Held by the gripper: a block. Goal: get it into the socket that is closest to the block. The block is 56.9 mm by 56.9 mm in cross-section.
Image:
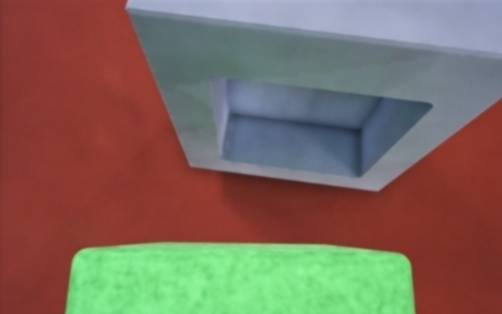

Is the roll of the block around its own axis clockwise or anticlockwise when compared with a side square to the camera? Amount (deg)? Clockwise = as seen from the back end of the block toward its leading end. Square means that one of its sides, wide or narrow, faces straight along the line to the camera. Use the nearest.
0 deg
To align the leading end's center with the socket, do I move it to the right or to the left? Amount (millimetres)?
right, 13.1 mm
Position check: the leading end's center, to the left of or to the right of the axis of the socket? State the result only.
left
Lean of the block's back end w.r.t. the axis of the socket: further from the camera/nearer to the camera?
further
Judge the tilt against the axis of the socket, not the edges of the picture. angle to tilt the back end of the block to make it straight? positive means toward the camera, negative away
+9°
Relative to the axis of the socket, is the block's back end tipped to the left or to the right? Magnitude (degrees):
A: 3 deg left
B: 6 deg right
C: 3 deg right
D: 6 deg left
B
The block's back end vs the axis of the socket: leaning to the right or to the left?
right
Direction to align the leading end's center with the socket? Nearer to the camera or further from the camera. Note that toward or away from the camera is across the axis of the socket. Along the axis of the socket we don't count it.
further
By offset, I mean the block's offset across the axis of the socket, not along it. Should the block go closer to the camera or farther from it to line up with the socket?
Farther
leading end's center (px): [244, 246]
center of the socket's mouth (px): [301, 138]
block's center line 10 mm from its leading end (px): [243, 288]
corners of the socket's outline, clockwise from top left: [207, 74], [436, 103], [360, 178], [220, 160]
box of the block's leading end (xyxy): [70, 242, 413, 253]
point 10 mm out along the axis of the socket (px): [299, 166]
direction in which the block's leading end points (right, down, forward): [0.01, -0.97, 0.23]
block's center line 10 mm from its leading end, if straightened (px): [238, 289]
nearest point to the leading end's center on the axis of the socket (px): [292, 259]
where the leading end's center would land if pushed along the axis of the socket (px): [262, 110]
